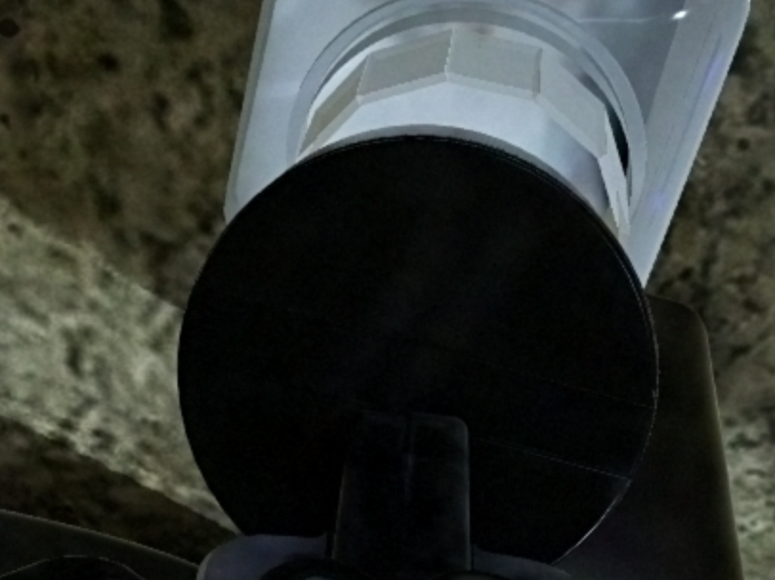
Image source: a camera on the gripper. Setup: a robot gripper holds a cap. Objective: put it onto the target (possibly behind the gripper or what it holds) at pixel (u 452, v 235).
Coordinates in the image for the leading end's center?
(419, 342)

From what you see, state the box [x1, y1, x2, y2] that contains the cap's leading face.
[205, 124, 637, 548]

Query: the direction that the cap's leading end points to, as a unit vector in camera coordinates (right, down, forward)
[0.08, -0.19, 0.98]

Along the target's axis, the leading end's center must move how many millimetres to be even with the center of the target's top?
26.3 mm

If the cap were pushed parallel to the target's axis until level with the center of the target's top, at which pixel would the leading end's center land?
(435, 244)

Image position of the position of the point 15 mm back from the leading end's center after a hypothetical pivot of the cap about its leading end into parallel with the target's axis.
(407, 408)

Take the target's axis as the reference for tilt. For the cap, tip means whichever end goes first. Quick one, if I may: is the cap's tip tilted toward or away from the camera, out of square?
Away

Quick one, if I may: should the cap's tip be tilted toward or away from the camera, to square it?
Toward

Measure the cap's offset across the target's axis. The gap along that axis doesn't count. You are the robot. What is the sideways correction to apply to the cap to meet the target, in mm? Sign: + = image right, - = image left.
+2.2 mm

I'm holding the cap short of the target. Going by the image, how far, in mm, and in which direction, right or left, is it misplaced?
2.2 mm, left

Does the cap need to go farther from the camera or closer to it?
Closer to the camera, by 1.9 mm.

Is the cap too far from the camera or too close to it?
Too far from the camera, by 1.9 mm.

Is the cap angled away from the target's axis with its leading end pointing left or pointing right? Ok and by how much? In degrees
Left, 0.4°

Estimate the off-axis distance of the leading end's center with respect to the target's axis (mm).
2.9 mm
